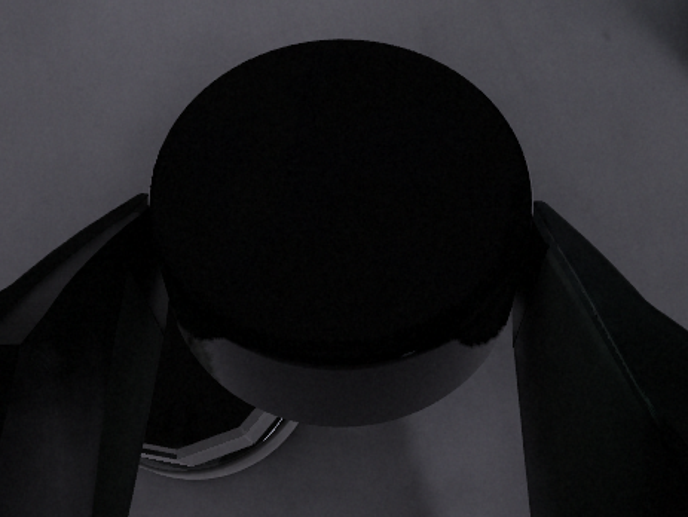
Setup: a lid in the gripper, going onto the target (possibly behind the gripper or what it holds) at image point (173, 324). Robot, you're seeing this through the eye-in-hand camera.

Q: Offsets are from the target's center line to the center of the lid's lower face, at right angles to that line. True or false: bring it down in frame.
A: True

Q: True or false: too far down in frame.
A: False

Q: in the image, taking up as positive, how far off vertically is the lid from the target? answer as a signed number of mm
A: +4 mm

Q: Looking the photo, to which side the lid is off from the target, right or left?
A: Right

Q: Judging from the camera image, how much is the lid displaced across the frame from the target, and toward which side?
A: 26 mm toward the right

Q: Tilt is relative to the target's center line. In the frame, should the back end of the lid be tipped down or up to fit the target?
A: down

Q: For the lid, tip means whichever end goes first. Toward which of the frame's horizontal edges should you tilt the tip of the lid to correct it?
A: Toward the top edge
